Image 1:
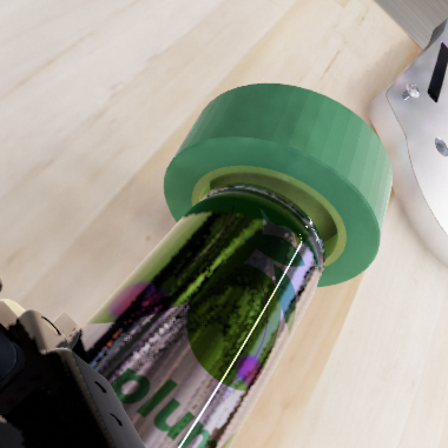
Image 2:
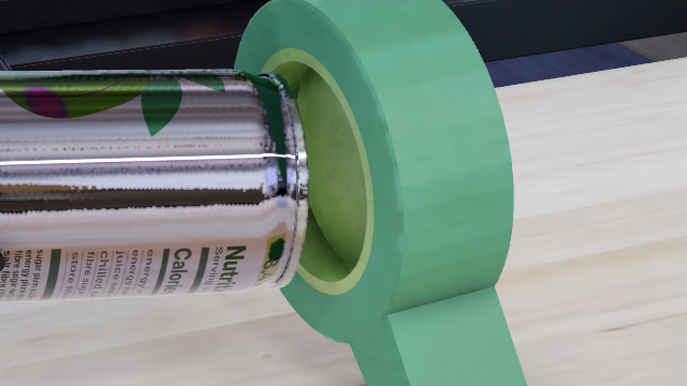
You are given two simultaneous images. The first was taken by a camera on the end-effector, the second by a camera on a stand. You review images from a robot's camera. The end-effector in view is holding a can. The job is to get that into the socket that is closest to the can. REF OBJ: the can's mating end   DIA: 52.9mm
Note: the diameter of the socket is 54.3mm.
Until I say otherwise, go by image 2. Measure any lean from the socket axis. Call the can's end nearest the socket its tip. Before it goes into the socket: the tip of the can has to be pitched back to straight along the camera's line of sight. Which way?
Away from the lens
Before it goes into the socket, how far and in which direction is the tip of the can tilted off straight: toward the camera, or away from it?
8.6° toward the camera
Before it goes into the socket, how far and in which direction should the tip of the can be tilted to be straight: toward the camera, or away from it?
8.6° away from the camera
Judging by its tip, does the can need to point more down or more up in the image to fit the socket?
up
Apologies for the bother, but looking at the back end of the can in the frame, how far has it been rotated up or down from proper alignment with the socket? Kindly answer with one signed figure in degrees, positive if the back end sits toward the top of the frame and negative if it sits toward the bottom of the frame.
+10.7°
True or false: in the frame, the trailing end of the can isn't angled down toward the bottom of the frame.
True
